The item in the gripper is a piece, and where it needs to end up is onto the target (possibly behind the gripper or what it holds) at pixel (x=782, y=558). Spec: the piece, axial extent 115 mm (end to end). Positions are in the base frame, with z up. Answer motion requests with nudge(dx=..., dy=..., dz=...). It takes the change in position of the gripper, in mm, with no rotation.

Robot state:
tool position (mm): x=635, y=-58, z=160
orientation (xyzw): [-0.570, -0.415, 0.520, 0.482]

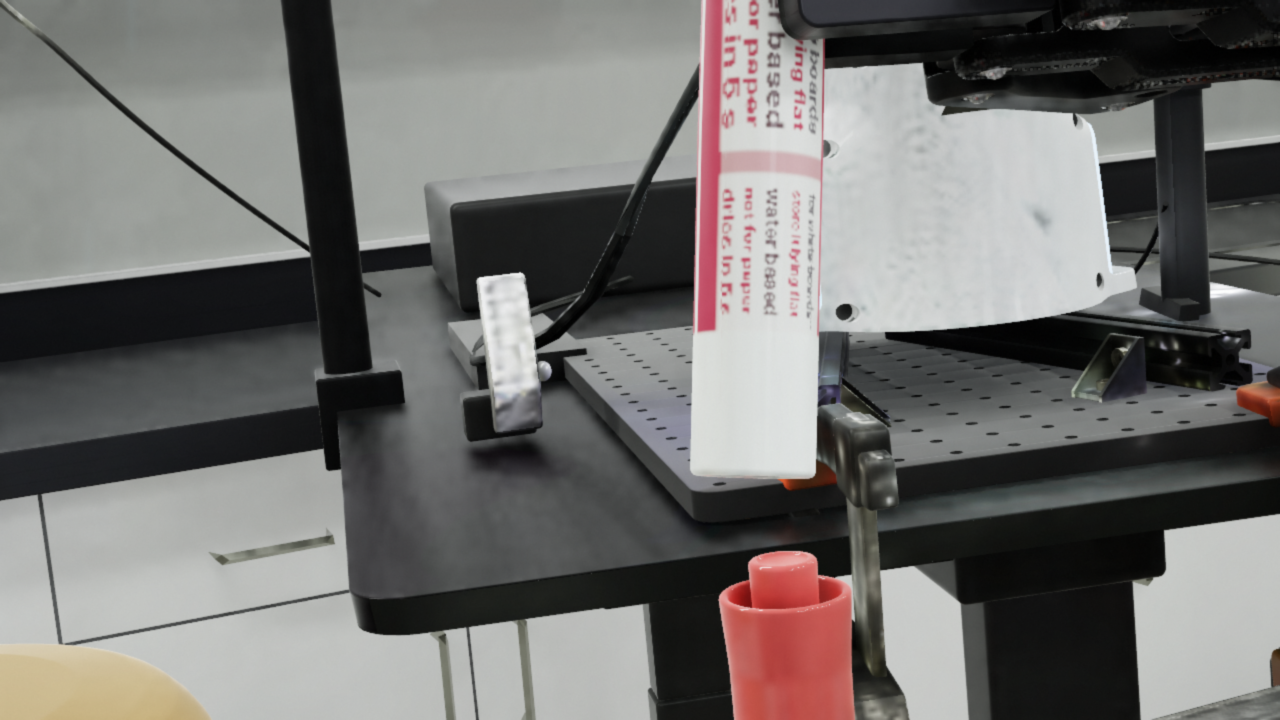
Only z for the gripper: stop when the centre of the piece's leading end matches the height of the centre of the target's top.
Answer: nudge(dx=0, dy=0, dz=-14)

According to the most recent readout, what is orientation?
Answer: [-0.570, -0.415, 0.520, 0.482]
